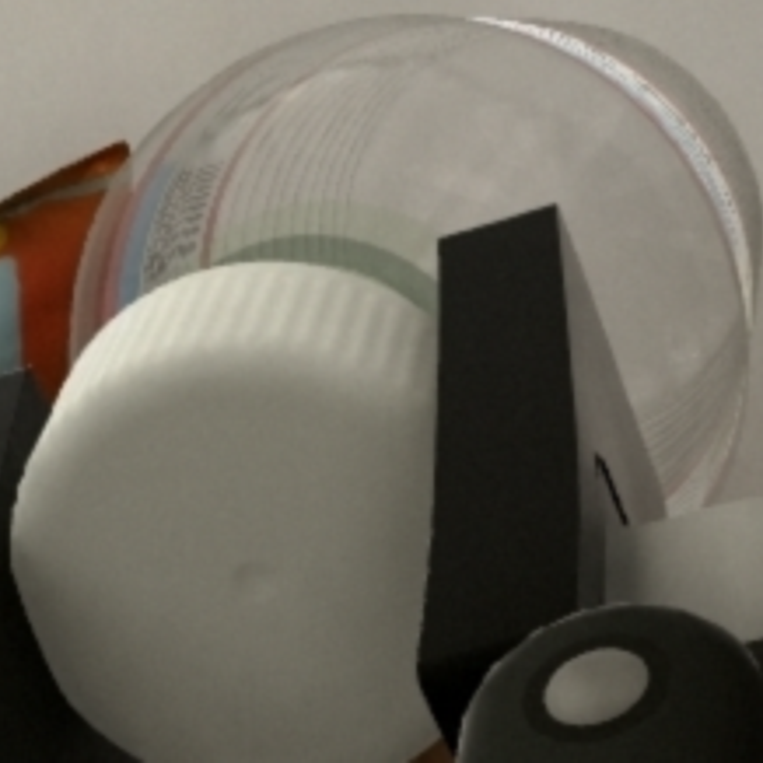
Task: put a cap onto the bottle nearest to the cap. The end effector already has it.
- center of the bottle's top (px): (312, 422)
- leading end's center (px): (281, 487)
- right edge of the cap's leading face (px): (523, 488)
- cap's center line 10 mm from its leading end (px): (257, 571)
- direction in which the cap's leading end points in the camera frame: [0.13, -0.29, 0.95]
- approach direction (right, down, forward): [0.23, -0.03, 0.97]
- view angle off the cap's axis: 27°
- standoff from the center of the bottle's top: 38 mm
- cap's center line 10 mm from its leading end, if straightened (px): (238, 524)
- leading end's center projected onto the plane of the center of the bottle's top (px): (398, 387)

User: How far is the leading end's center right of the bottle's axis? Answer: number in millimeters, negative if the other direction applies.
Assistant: 7

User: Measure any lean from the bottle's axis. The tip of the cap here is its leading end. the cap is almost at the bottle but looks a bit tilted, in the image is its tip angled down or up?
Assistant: its tip is angled up.

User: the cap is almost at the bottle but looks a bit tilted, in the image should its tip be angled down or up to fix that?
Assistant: its tip should be angled down.

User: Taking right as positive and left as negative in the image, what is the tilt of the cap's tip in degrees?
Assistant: -5°

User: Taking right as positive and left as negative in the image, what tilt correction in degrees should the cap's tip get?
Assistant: 5°

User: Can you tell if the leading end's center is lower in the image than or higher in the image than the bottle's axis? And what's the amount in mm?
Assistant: higher, 3 mm

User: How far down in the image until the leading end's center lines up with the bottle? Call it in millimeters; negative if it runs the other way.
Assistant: 3
